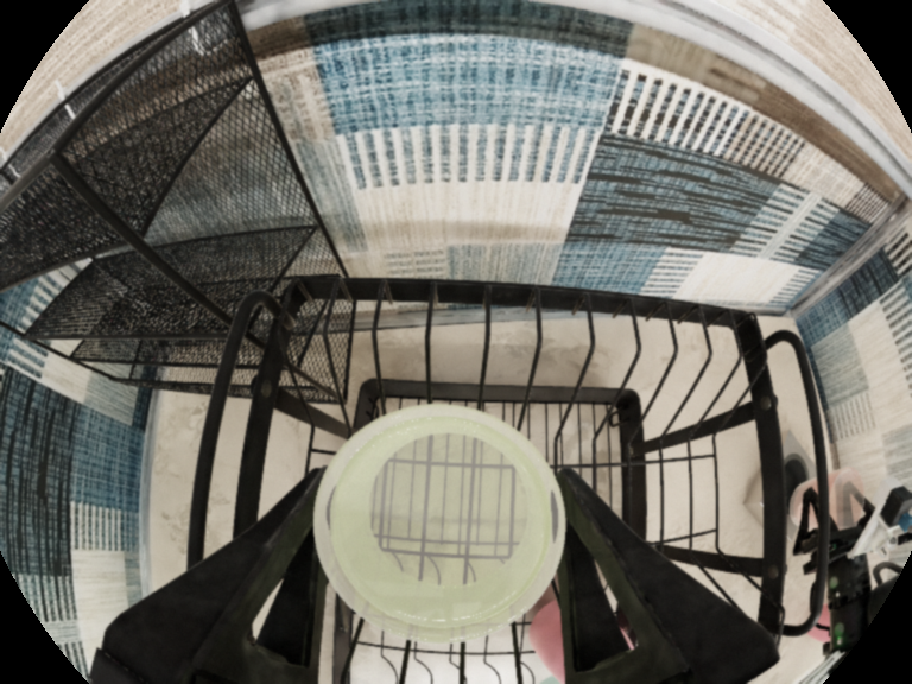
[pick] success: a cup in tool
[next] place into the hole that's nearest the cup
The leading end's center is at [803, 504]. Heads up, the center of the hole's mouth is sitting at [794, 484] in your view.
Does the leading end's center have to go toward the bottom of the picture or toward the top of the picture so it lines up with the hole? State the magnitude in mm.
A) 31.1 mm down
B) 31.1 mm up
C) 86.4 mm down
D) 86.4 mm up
B
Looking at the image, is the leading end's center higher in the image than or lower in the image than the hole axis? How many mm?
lower, 31.1 mm
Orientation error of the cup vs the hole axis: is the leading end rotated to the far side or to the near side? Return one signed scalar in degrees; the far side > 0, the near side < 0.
+11.6
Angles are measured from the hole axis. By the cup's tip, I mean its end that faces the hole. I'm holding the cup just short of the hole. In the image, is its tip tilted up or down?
Up
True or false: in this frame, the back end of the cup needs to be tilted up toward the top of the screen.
True
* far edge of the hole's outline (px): [806, 482]
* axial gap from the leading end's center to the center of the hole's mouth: 16.1 mm
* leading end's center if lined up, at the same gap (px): [802, 482]
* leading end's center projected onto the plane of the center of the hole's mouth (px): [795, 505]
